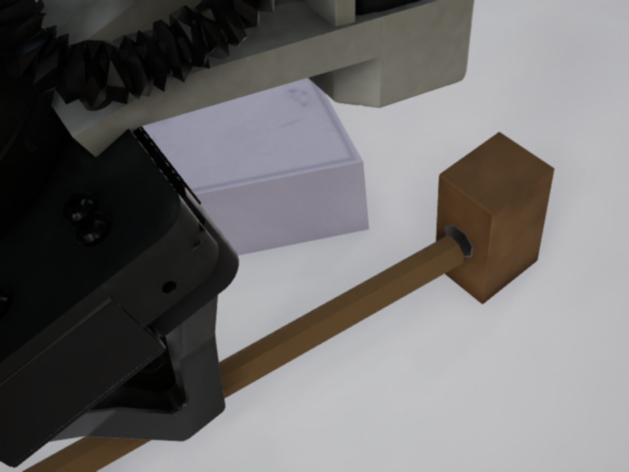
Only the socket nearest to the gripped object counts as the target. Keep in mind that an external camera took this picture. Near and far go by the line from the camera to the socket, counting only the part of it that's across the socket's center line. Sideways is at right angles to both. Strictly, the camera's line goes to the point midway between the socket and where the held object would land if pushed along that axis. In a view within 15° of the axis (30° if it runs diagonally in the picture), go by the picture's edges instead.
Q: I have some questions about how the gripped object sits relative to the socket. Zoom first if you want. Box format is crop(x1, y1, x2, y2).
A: crop(390, 180, 510, 300)
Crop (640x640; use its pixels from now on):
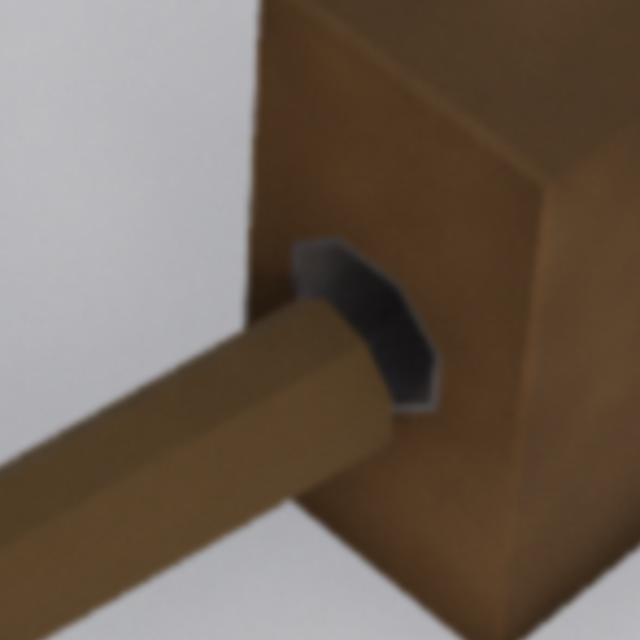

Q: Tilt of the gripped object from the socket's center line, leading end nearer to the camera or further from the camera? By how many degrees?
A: 6° nearer

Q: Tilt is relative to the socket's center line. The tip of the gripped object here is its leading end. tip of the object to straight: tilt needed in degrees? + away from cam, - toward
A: +6°

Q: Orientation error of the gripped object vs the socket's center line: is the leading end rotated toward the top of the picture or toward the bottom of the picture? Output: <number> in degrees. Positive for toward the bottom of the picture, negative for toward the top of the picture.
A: 7
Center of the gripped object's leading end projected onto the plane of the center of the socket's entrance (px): (370, 350)
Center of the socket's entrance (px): (364, 326)
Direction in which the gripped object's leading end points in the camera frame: [0.85, -0.45, 0.26]
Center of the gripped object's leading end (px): (344, 370)
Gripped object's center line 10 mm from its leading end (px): (191, 456)
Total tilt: 9°
